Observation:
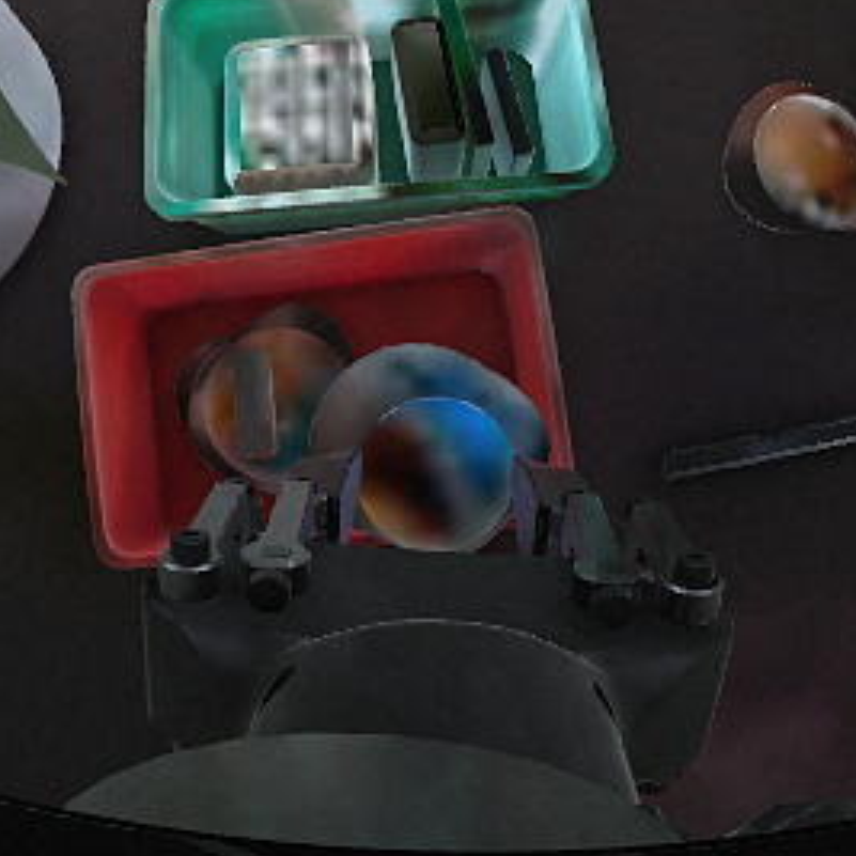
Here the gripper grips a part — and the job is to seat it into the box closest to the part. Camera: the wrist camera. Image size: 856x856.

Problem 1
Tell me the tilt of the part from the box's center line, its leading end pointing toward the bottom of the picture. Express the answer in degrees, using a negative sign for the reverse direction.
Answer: -8
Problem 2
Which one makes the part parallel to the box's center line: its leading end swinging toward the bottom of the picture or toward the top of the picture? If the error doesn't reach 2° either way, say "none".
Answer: Down
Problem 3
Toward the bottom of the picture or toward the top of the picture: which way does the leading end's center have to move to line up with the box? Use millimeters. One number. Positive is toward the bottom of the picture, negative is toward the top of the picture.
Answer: -17.8
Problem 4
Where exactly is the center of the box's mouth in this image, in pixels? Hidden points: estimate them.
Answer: (312, 390)
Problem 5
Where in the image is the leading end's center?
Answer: (429, 450)
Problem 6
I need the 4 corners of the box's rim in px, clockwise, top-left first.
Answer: (80, 276), (524, 214), (567, 508), (105, 558)
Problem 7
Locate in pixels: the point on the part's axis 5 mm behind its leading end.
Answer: (429, 453)
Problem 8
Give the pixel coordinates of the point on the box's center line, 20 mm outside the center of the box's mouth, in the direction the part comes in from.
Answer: (303, 385)
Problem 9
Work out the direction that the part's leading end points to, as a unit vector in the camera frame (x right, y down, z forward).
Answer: [0.09, 0.05, 0.99]
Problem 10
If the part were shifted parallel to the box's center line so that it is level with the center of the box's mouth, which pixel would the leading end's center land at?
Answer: (428, 450)
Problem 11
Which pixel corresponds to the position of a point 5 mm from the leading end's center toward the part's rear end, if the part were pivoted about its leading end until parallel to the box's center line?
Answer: (429, 450)
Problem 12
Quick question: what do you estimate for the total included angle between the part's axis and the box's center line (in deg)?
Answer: 8
